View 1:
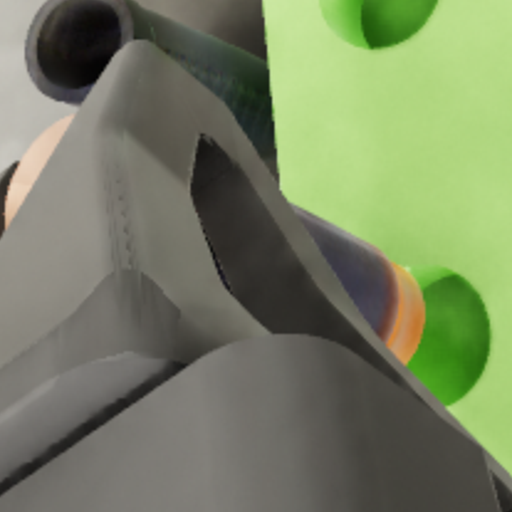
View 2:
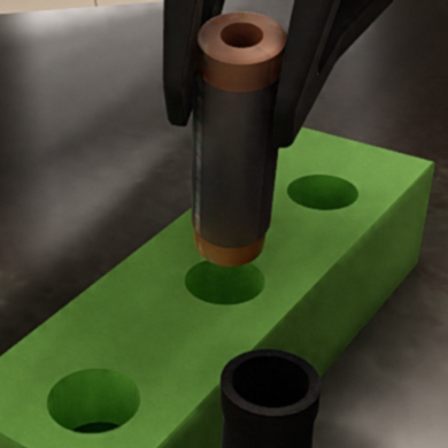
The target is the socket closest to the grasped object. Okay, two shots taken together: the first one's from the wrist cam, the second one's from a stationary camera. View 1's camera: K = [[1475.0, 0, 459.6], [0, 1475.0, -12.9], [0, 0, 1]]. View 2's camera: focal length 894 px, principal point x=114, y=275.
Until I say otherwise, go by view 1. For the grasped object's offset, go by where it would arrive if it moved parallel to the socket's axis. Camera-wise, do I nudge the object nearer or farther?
nearer
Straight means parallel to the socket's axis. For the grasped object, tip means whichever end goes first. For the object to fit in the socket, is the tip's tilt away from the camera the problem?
No
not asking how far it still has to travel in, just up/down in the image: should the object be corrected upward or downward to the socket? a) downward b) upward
a
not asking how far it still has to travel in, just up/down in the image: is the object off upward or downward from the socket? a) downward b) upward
b
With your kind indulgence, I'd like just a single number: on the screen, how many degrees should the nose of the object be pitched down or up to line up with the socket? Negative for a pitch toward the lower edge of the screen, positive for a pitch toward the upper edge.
+9°
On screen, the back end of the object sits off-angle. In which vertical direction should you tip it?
Down
